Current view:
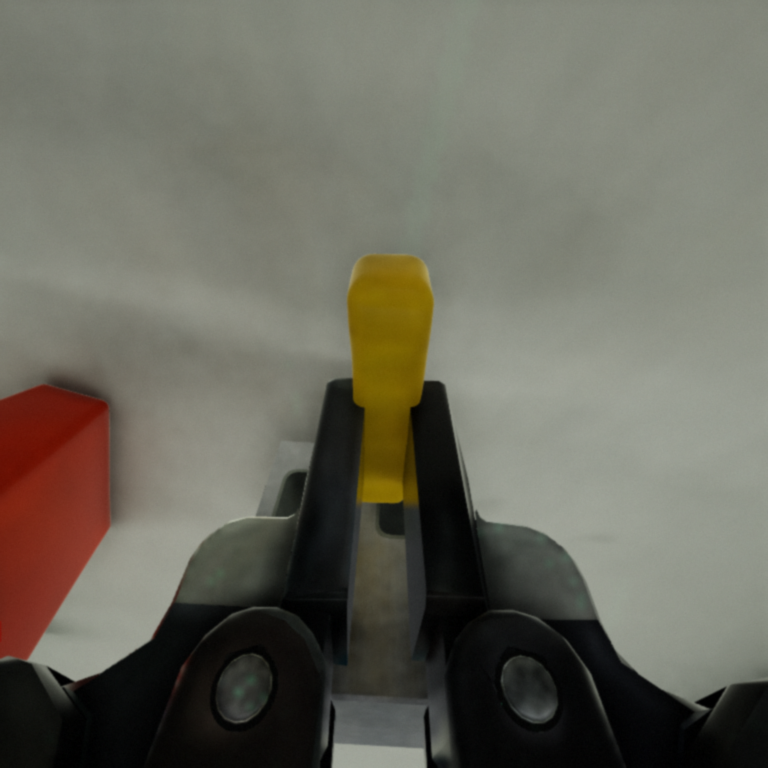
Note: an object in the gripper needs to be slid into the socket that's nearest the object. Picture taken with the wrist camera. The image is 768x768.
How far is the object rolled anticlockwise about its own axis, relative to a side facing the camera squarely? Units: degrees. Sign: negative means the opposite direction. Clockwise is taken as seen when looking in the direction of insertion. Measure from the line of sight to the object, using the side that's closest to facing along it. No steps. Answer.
-0.9
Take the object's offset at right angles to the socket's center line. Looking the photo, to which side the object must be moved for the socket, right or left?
Right
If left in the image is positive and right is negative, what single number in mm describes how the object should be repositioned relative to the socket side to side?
-7.4 mm
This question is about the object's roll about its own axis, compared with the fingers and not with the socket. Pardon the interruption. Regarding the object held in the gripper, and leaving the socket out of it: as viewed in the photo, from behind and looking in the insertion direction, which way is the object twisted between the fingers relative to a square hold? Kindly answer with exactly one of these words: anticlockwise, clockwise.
clockwise
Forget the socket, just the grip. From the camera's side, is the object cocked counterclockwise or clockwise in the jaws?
clockwise
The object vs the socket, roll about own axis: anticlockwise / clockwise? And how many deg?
0.4° clockwise
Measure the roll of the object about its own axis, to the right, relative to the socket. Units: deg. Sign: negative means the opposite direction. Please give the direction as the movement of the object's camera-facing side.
-0.4
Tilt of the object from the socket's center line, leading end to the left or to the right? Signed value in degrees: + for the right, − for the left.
+0.5
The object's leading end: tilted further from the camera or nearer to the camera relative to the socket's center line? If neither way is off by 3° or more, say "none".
further
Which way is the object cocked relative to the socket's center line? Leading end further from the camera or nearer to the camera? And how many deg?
4.0° further
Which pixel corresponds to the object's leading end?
(380, 483)
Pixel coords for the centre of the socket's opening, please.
(409, 504)
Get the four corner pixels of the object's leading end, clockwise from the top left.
(361, 460), (402, 463), (402, 507), (356, 505)
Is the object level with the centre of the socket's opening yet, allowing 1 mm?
no
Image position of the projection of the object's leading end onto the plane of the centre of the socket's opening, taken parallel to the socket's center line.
(379, 503)
